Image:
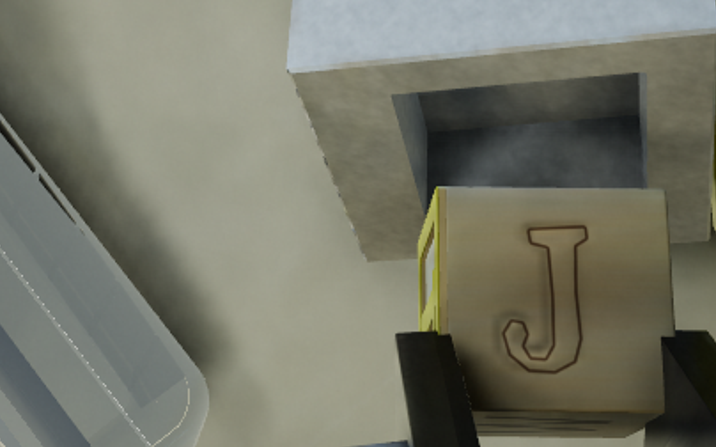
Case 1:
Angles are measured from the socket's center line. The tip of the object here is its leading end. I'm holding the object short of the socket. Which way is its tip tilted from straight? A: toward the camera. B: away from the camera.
A
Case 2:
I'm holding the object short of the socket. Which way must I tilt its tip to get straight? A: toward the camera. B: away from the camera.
B
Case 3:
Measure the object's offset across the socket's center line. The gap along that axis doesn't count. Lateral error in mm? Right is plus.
0.7 mm
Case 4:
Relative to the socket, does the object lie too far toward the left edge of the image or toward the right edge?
It lies too far toward the right edge.
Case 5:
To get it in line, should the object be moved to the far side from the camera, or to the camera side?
To the far side from the camera, 3.1 mm.
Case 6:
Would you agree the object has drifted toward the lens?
Yes
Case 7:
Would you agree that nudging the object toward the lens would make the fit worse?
Yes
